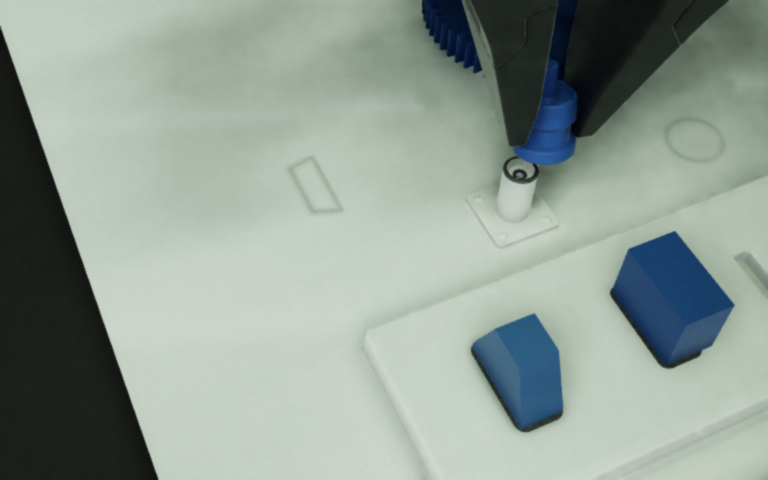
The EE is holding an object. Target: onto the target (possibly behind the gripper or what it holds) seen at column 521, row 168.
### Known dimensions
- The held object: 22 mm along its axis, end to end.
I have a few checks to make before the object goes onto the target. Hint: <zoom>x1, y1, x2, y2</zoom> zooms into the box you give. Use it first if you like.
<zoom>460, 50, 670, 260</zoom>
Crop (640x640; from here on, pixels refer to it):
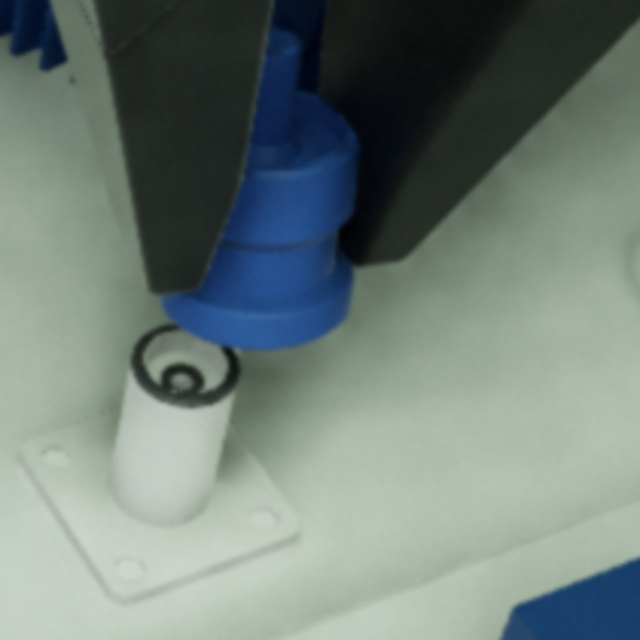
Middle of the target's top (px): (186, 361)
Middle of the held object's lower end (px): (254, 302)
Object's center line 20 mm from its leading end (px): (271, 68)
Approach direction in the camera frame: [-0.03, 0.59, 0.80]
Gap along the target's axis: 3.5 mm
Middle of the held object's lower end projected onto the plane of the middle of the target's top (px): (247, 332)

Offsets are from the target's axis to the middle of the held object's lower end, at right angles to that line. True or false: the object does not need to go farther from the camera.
True

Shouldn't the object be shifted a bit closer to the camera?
Yes

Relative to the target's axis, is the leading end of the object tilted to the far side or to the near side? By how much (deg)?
Near side, 14.9 degrees

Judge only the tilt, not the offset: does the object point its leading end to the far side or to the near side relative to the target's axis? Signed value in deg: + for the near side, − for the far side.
14.9

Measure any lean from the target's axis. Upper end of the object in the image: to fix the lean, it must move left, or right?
right

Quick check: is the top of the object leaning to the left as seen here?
Yes.
